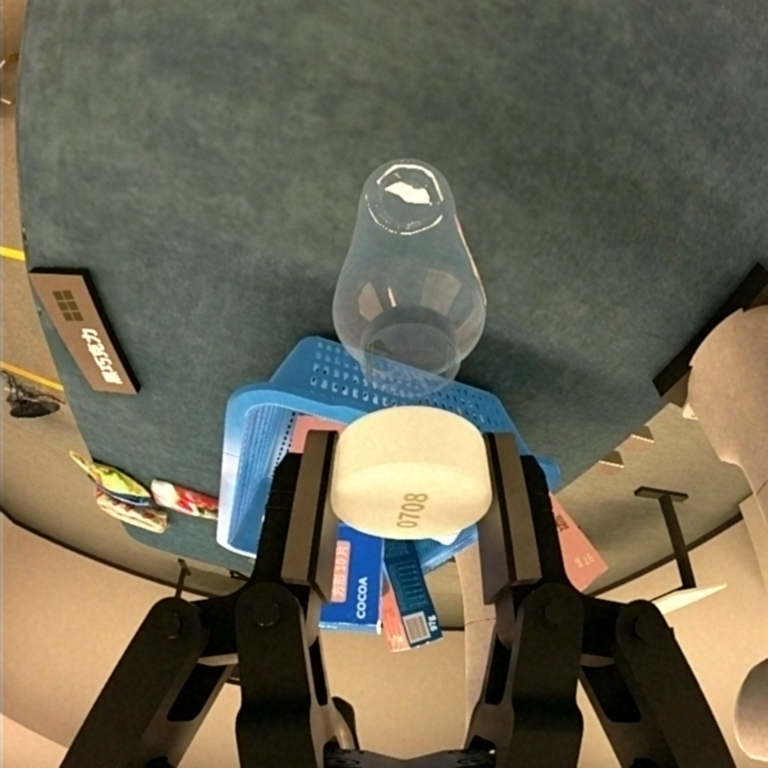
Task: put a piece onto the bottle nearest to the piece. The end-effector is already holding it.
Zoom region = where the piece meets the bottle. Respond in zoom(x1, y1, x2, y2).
zoom(230, 170, 560, 500)
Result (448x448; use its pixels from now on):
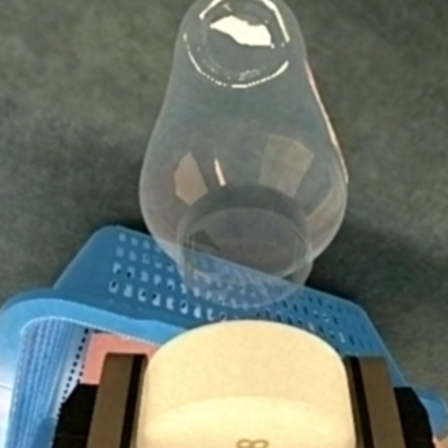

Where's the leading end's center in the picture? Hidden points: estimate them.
x=244, y=381

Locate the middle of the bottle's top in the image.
x=244, y=284

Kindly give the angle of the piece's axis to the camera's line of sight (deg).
56°

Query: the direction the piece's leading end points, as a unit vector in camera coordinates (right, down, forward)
[0.03, -0.72, 0.69]

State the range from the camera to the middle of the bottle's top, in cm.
12.7 cm

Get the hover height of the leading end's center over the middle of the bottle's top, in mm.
34.5 mm

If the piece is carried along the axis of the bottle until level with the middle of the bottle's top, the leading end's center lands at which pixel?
x=244, y=251

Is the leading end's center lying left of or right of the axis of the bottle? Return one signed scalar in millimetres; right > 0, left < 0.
-0.1

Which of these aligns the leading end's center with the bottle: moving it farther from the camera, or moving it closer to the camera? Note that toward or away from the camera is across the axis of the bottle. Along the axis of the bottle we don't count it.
farther

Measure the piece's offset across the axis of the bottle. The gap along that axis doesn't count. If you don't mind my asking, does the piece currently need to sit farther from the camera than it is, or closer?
farther
